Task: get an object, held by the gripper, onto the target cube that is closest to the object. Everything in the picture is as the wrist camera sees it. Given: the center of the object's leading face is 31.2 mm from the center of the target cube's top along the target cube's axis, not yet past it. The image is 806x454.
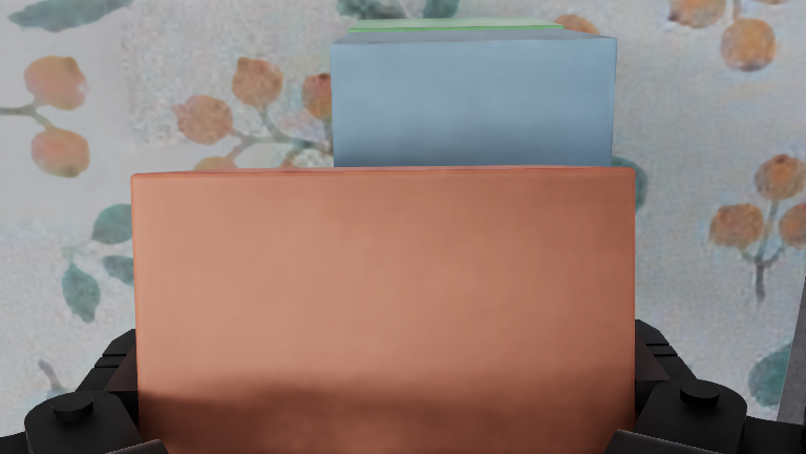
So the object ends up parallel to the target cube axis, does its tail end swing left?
Yes

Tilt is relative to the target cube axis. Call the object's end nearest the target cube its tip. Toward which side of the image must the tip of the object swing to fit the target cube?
Right

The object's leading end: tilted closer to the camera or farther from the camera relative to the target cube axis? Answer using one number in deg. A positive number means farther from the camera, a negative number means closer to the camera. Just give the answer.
11

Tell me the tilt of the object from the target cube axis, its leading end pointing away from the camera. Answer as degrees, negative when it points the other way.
11

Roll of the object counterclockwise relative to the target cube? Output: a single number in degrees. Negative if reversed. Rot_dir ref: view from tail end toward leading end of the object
0

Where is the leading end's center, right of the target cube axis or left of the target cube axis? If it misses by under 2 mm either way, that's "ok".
Left

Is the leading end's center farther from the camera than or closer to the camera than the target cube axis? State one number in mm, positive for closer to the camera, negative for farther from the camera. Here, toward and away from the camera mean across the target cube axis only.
-22.4

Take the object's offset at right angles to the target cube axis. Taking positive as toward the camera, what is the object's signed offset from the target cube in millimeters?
-22.4 mm
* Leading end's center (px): (387, 324)
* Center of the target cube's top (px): (472, 183)
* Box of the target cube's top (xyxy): [326, 36, 620, 318]
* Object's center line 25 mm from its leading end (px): (388, 348)
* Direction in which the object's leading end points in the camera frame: [-0.03, -0.07, 1.00]
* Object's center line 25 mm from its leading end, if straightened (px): (385, 373)
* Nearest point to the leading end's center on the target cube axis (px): (483, 215)
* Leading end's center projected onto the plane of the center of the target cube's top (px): (389, 278)
